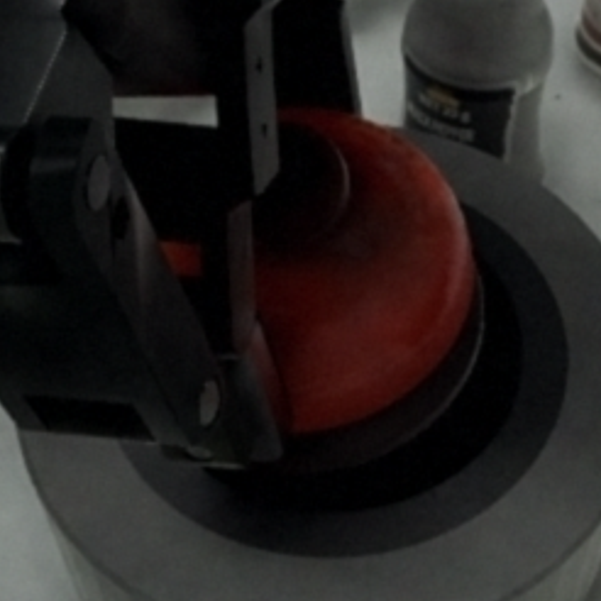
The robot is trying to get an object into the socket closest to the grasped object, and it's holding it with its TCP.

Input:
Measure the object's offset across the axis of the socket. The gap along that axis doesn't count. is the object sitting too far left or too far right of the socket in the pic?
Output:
too far left
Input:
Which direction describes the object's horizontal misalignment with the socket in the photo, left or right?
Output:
Left
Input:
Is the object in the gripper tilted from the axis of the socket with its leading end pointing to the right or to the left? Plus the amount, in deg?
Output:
3° right
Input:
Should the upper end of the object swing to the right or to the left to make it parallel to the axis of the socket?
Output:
Right
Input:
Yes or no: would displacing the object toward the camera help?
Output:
Yes
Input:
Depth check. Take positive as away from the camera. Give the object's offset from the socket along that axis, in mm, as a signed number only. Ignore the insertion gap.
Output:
+4.4
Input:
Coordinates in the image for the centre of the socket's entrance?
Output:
x=337, y=341
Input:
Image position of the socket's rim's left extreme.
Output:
x=147, y=350
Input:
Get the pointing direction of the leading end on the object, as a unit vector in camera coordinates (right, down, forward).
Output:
[-0.01, 0.64, 0.77]
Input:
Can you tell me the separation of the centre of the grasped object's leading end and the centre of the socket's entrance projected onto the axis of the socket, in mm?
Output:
3.6
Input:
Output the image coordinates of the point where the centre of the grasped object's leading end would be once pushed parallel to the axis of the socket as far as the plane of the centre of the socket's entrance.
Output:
x=303, y=325
